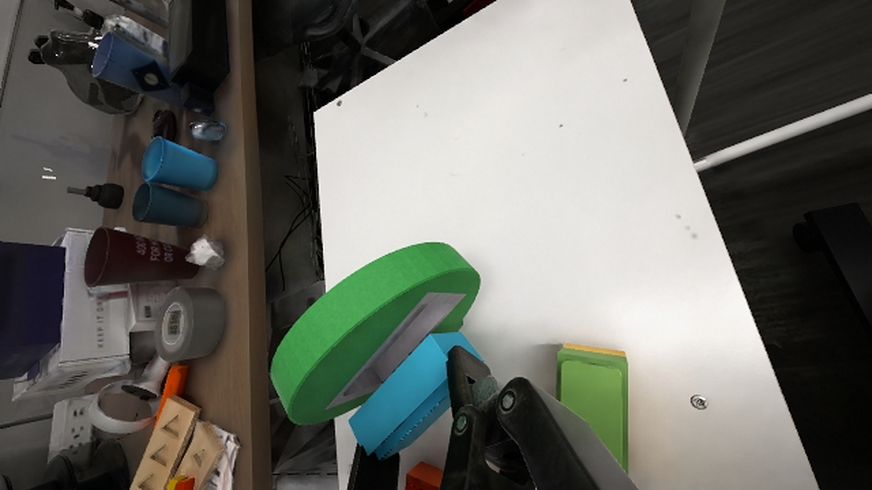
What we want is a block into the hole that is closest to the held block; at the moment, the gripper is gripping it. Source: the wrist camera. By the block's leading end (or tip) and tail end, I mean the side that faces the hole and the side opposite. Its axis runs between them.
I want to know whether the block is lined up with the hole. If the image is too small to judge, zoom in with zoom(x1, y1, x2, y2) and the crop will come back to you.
zoom(260, 210, 540, 490)
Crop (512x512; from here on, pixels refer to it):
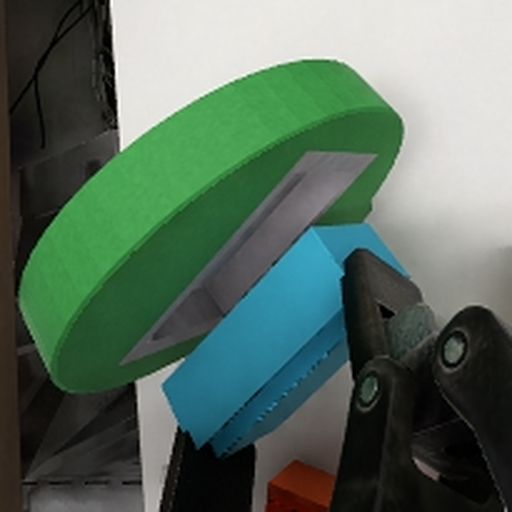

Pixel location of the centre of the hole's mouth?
(255, 253)

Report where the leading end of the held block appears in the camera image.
(268, 301)

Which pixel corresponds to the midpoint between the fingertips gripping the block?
(292, 340)

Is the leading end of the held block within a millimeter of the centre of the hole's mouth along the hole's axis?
No

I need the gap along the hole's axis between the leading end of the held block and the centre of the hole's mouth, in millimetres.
14.3 mm

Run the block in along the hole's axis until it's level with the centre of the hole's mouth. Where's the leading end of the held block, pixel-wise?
(240, 260)

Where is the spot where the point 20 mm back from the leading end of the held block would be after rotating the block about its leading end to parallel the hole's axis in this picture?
(311, 363)

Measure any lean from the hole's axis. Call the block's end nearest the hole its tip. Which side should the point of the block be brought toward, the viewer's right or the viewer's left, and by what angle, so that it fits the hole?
The viewer's left, 3°

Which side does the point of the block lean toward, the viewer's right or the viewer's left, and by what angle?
The viewer's right, 3°

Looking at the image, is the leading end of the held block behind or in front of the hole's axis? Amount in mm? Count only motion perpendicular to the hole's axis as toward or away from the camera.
Hard to tell from this view: probably between 6.0 mm in front and 5.0 mm behind. I'd look again from closer, or from another side.

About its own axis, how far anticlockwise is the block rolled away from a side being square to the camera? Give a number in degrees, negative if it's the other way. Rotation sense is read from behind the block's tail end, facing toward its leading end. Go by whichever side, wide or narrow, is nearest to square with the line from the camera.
+34

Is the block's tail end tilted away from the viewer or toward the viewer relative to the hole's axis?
Toward

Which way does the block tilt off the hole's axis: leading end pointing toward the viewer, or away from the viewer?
Away
